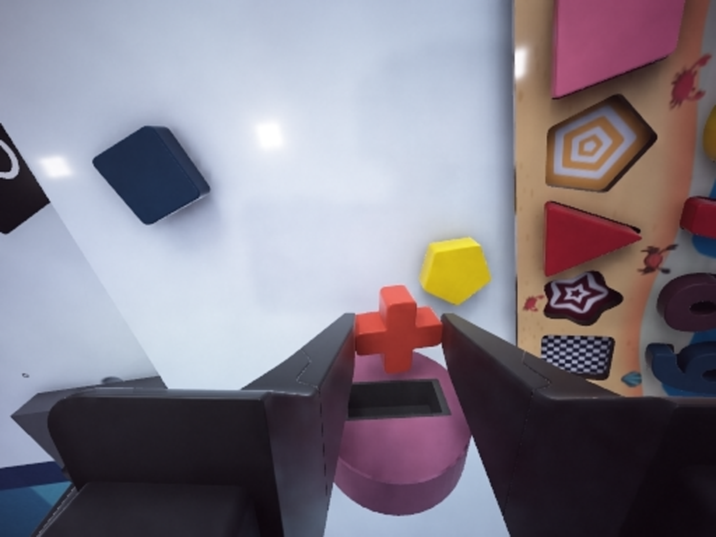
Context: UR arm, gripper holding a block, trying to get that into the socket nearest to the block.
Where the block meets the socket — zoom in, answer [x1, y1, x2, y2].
[290, 270, 500, 480]
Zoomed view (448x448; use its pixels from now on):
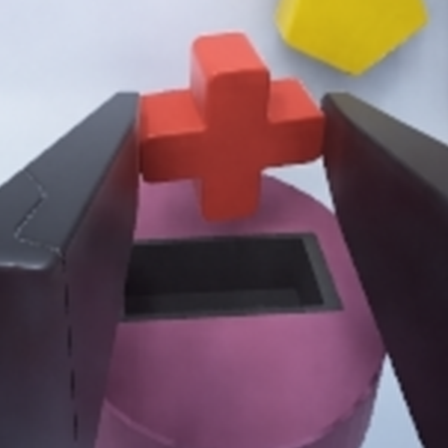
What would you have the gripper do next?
Twist the block 7° clockwise, as seen from its back end. Move the block 8.4 mm towards the camera. Then guide it straight in.
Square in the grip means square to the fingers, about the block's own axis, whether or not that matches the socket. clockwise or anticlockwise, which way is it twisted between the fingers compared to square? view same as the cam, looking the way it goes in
anticlockwise
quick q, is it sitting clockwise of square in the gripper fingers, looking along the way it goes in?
no
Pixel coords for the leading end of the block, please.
(221, 197)
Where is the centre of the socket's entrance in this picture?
(217, 273)
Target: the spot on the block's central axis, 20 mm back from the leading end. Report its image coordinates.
(226, 112)
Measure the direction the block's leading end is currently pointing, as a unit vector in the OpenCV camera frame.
[0.01, 0.89, 0.45]
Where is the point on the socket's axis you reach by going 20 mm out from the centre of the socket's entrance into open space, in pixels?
(220, 191)
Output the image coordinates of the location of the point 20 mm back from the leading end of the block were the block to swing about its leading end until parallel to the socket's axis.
(225, 111)
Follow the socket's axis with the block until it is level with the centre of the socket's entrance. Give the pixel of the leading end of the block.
(219, 238)
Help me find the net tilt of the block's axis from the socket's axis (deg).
1
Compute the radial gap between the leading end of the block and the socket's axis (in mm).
8.4
